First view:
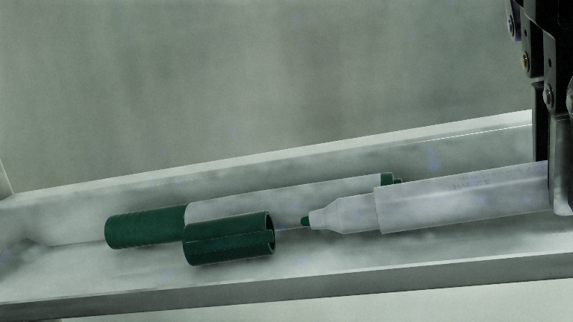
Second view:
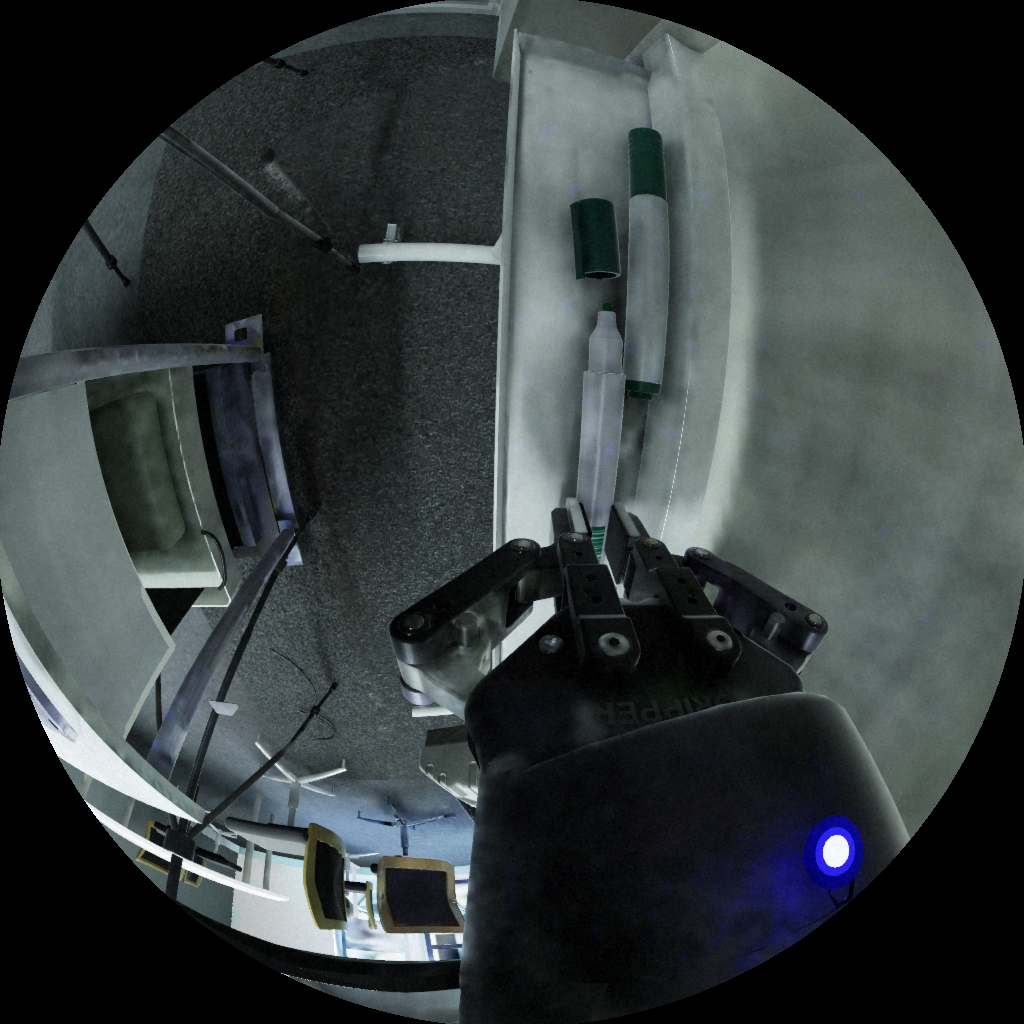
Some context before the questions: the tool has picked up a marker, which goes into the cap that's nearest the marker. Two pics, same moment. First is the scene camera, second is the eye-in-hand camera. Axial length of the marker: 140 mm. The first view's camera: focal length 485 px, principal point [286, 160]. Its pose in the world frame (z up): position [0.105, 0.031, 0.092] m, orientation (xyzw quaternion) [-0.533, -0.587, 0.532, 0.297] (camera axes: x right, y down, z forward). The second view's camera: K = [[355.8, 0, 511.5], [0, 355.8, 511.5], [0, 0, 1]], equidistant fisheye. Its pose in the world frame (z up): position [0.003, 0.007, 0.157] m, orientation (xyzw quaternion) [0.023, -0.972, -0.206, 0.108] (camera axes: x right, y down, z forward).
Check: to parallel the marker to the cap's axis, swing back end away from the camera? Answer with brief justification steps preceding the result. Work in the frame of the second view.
If it were straight, the marker would be seen about 83° from end-on
It's seen about 79° from end-on
Its back end leans 83 - 79 = 4° towards the camera, so its leading end points away from the camera
=> Yes
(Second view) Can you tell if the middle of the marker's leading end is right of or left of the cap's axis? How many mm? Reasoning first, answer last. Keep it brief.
Leading end at [607, 303], cap at [599, 275]
Gap along the axis ≈ 12.2 mm
Pushed straight in, it lands at [605, 275]
Its miss has a component of 5.8 px right
Scale that way ≈ 2.43 px/mm
Offset = 5.8 / 2.43 = 2.4 mm
=> 2.4 mm right
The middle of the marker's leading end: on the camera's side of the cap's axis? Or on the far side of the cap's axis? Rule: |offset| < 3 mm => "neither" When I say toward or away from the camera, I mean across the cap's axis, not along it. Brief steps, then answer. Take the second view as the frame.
The second view: leading end at [607, 303], cap at [599, 275]
The first view: leading end at [300, 222], cap at [270, 232]
Let g be the gap along the axis, d the offset away from the second view's camera, and s the offset to the right in the second view
s ≈ 2.4 mm
In the second view it looks 11.9 mm out along the axis: 0.98 g + 0.21 d = 11.9
In the first view it looks -2.1 mm across the axis (down is positive): 0.65 d - 0.76 s = -2.1
Solving: g = 12.2 mm, d = -0.4 mm
=> neither
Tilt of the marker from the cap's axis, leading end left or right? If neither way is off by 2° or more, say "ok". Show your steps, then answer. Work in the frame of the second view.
Leading end at [607, 303]
50 mm back along its center line: [601, 419]
If it were straight, that would be at [609, 418]
The difference has a component of 7.5 px left
At about 2.32 px/mm, that's 7.5 / 2.32 = 3.2 mm
Its back end leans asin(3.2 / 50) = 4° that way, so its leading end points right
=> Right
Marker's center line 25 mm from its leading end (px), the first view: [364, 212]
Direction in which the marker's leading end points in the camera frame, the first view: [-0.95, 0.18, 0.25]
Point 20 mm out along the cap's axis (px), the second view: [602, 321]
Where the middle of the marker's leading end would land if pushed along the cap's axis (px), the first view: [270, 226]
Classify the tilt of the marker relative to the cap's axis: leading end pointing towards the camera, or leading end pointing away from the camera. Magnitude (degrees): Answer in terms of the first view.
5° away
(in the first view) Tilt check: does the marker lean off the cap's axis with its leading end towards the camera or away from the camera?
Away
